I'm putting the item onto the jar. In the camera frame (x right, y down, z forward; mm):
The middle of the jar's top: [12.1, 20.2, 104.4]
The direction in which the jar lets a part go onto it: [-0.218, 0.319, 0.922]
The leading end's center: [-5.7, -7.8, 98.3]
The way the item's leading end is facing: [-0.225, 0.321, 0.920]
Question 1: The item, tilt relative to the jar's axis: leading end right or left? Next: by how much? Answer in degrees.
0 degrees
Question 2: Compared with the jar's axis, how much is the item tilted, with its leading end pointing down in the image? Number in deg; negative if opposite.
0
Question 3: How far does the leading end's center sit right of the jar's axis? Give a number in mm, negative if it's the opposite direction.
-20.6
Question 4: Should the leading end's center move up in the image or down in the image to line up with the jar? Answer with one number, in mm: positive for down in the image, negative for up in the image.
+24.5
